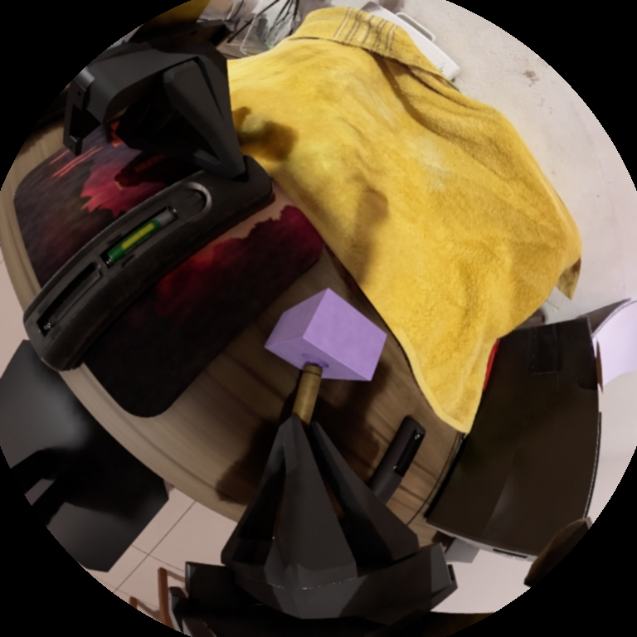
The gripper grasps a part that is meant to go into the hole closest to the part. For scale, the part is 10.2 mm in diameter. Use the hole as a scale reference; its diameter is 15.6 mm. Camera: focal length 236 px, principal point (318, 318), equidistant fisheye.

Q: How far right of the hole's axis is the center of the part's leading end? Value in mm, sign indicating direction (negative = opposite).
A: +0.7
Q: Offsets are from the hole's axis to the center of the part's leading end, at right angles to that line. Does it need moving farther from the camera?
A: No.
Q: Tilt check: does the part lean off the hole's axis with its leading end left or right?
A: Left
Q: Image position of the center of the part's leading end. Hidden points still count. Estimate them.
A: (314, 365)
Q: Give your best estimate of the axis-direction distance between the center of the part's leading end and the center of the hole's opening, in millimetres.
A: 1.3
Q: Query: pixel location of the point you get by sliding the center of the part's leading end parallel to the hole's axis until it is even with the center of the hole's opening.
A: (315, 363)
